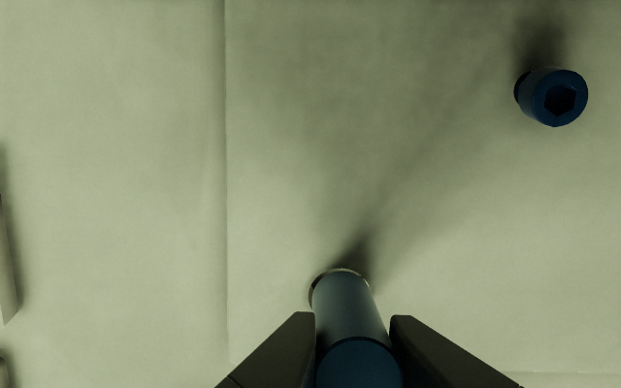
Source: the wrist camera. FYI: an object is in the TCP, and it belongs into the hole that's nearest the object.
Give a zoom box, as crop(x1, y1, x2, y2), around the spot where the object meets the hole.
crop(200, 168, 420, 388)
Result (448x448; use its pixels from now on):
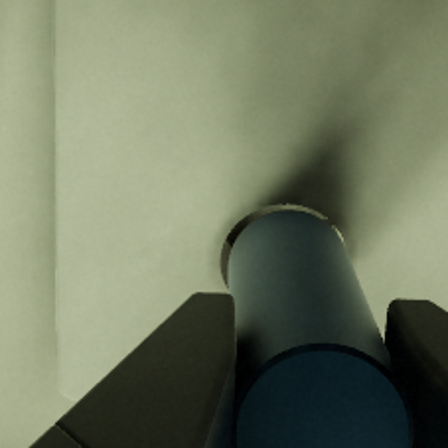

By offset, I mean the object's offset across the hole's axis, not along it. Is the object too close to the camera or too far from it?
Too close

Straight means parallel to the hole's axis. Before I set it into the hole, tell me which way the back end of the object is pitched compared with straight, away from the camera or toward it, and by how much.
Toward the camera by 14°

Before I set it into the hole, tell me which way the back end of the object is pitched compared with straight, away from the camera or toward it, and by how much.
Toward the camera by 14°
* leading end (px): (288,268)
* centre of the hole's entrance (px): (283,261)
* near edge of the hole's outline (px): (275,205)
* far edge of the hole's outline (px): (291,315)
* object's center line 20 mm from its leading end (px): (298,319)
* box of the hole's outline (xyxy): [220, 205, 345, 315]
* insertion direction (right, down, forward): [-0.02, -0.33, 0.94]
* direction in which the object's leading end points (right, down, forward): [0.00, -0.09, 1.00]
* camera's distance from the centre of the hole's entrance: 15.0 cm
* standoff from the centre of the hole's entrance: 5 mm
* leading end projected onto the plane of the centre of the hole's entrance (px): (285,248)
